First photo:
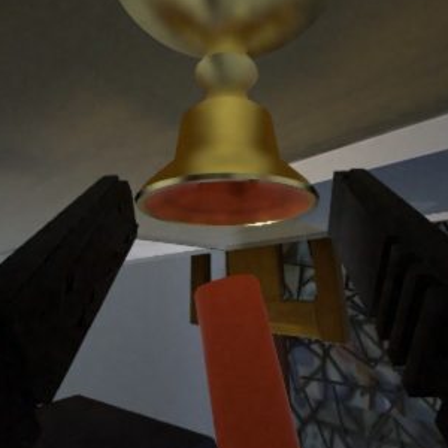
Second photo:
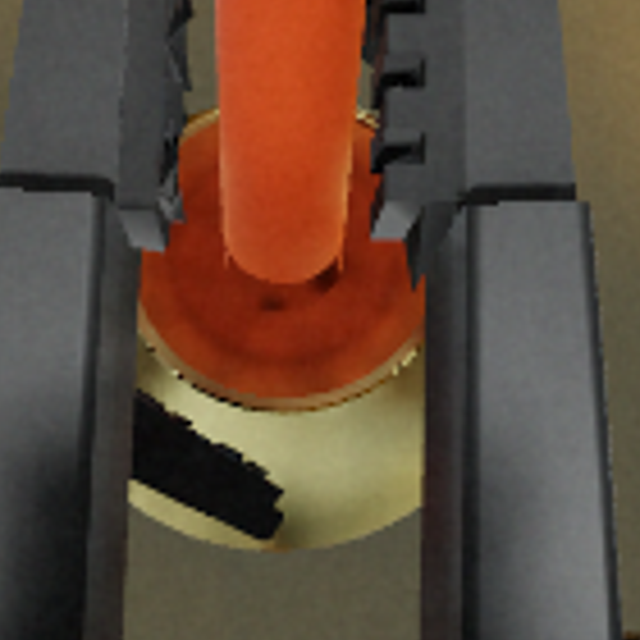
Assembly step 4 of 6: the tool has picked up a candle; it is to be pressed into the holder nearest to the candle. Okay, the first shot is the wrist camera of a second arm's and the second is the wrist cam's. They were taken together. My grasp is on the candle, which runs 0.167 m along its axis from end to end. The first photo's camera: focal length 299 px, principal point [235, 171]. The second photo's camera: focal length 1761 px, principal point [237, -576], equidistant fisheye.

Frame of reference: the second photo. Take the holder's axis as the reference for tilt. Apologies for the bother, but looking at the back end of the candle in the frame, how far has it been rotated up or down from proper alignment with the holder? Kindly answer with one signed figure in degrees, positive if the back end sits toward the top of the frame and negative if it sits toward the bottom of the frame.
+13.9°
